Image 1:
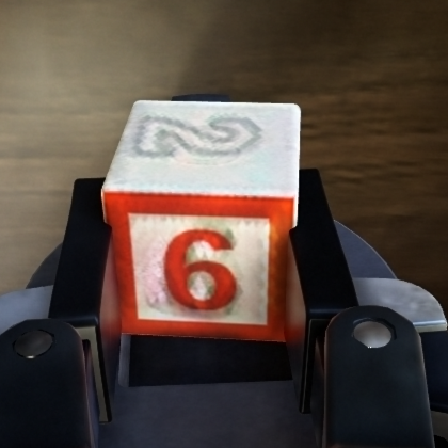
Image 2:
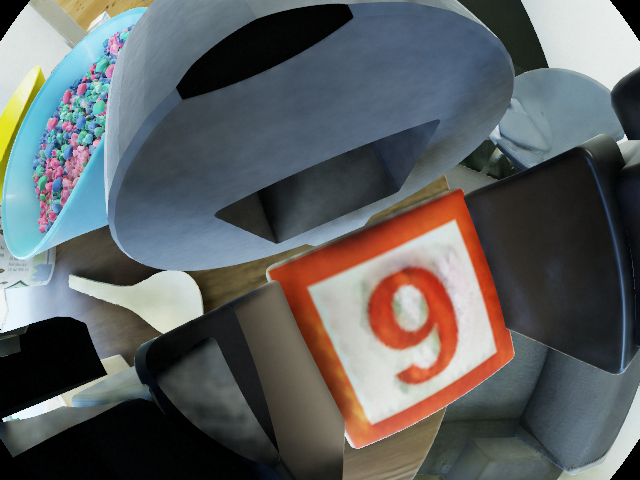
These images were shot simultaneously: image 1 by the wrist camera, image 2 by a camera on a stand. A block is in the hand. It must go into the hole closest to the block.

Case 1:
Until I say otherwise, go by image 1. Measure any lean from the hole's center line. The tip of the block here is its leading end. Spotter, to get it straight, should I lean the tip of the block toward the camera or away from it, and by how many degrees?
Away from the camera, 6°
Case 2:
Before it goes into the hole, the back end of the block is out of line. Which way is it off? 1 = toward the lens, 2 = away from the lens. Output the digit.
2
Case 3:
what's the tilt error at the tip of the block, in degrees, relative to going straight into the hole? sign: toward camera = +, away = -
+6°
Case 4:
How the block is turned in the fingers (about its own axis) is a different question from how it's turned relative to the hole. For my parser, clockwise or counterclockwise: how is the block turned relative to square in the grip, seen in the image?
clockwise
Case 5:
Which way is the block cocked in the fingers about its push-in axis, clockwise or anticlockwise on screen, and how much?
clockwise, 8°
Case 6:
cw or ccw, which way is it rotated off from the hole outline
cw
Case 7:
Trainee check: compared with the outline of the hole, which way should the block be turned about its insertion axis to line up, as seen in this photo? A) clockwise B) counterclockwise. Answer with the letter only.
B
